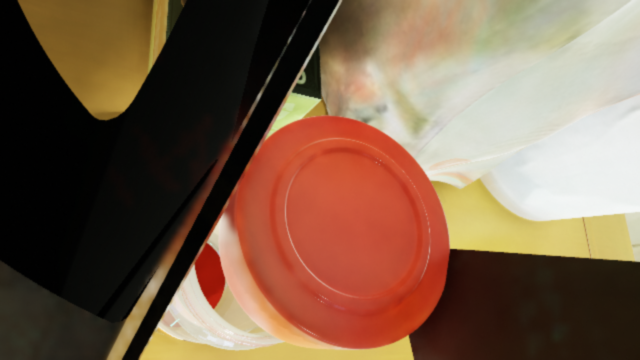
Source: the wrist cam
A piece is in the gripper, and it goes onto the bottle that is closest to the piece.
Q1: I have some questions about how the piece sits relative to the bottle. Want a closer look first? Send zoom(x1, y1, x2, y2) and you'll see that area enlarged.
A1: zoom(110, 20, 450, 360)
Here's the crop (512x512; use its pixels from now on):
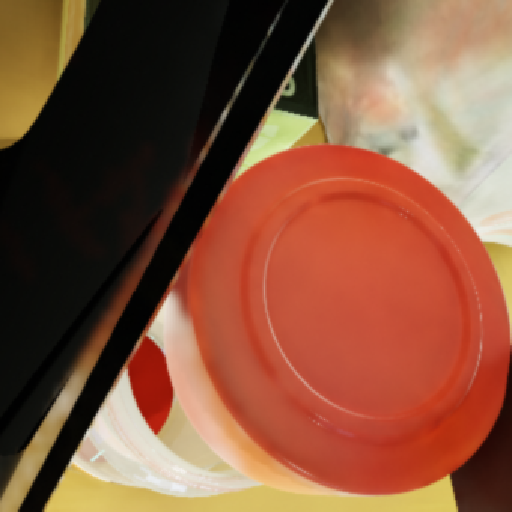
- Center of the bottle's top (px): [248, 349]
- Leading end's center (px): [311, 335]
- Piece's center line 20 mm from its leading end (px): [368, 301]
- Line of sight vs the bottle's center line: 23.4°
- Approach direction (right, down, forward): [-0.48, 0.26, 0.84]
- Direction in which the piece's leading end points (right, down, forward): [-0.42, 0.37, 0.83]
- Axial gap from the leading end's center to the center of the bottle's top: 5.1 mm
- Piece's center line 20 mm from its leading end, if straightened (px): [376, 317]
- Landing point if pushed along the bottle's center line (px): [298, 339]
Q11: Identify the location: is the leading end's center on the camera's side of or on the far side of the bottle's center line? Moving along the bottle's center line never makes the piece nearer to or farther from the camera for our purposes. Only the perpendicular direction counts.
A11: Far side
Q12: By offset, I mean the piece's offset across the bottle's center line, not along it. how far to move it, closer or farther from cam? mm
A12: closer, 9.9 mm
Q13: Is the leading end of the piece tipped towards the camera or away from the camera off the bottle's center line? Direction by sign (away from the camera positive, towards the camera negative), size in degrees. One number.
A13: 1.4
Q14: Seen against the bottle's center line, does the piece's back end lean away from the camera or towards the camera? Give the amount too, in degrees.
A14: Towards, 1.4°
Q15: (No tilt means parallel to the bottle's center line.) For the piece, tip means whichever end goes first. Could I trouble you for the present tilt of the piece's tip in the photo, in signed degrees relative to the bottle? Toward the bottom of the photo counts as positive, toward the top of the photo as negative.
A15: +7.0°
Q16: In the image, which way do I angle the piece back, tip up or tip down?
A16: Tip up
